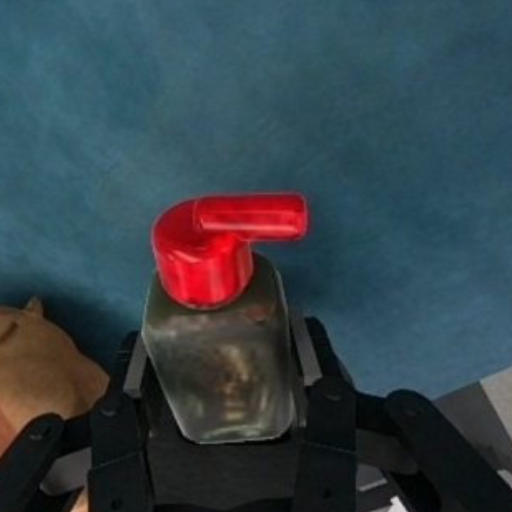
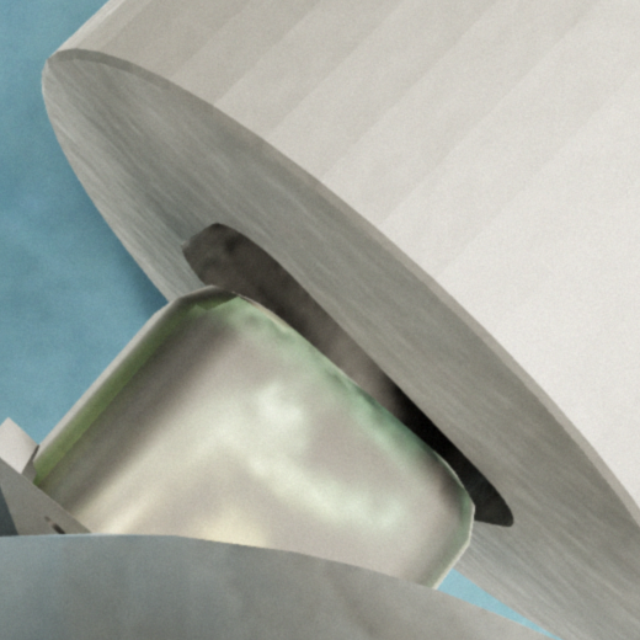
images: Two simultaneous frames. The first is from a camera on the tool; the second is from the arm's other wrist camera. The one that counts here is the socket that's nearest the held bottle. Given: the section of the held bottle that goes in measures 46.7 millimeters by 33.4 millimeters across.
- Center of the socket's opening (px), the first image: x=235, y=400
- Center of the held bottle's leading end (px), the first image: x=235, y=404
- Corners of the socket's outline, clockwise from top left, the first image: x=181, y=363, x=289, y=361, x=300, y=444, x=171, y=444
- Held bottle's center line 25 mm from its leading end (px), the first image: x=228, y=371
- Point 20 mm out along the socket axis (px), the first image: x=233, y=373
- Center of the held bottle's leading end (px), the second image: x=327, y=395
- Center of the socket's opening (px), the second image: x=338, y=378
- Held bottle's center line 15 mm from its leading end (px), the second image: x=253, y=488
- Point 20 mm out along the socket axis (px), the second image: x=231, y=490
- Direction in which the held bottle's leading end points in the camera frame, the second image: [0.63, -0.76, 0.17]
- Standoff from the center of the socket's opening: 0.34 cm
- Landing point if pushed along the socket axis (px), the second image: x=345, y=376
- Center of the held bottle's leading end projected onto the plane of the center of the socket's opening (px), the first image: x=235, y=408

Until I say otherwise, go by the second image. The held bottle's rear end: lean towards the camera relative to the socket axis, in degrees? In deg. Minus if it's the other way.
1

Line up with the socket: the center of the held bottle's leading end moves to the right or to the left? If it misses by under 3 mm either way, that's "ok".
ok

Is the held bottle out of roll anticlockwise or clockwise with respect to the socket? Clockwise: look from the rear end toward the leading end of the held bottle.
Anticlockwise

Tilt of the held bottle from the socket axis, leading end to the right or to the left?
Left

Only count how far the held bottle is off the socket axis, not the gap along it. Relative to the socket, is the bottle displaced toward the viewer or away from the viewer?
Toward the viewer

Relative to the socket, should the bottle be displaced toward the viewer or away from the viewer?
Away from the viewer

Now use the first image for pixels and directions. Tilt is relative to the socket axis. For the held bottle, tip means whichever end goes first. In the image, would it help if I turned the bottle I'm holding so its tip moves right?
No

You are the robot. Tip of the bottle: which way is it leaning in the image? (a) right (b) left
a
